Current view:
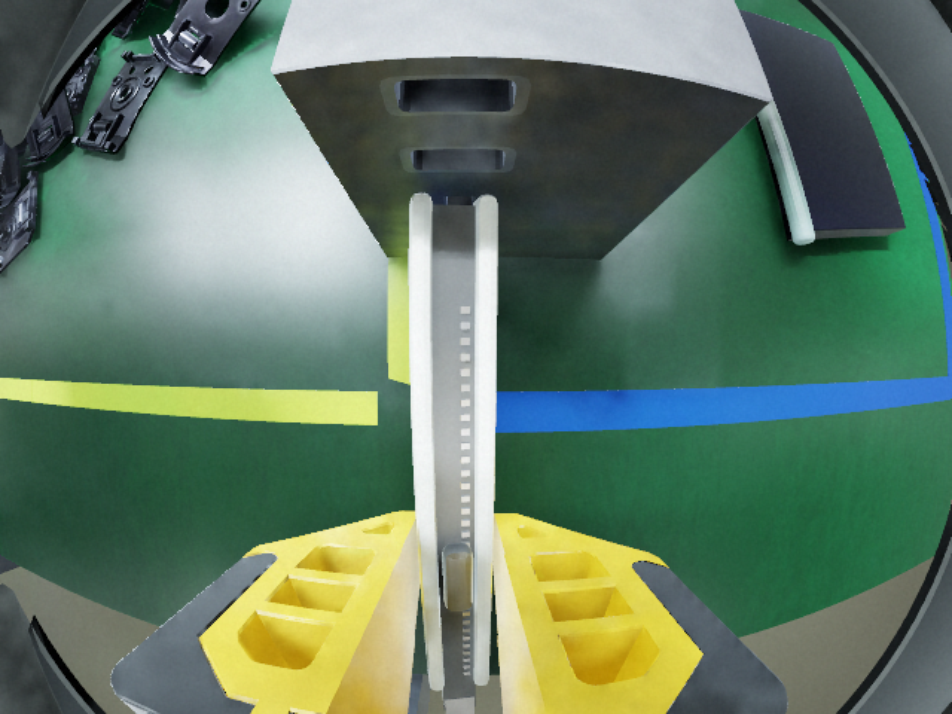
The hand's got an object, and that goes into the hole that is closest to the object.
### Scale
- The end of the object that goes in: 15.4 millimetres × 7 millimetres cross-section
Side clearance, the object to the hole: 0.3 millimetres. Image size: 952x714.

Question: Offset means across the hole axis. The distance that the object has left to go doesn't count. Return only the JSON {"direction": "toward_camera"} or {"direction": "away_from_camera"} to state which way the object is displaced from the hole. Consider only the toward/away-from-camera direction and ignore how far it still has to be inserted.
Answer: {"direction": "away_from_camera"}

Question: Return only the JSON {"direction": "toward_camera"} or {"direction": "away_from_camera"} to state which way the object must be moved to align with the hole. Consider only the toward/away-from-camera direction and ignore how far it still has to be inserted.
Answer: {"direction": "toward_camera"}

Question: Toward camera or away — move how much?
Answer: 4.9 mm toward the camera.

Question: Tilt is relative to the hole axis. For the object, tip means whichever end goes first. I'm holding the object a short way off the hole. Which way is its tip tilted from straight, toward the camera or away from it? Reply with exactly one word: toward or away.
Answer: toward

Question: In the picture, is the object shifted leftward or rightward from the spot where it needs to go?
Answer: It's shifted leftward.

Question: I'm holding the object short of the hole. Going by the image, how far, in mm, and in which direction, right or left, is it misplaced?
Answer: 0.8 mm, left

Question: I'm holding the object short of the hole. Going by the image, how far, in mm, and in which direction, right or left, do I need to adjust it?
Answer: 0.8 mm, right
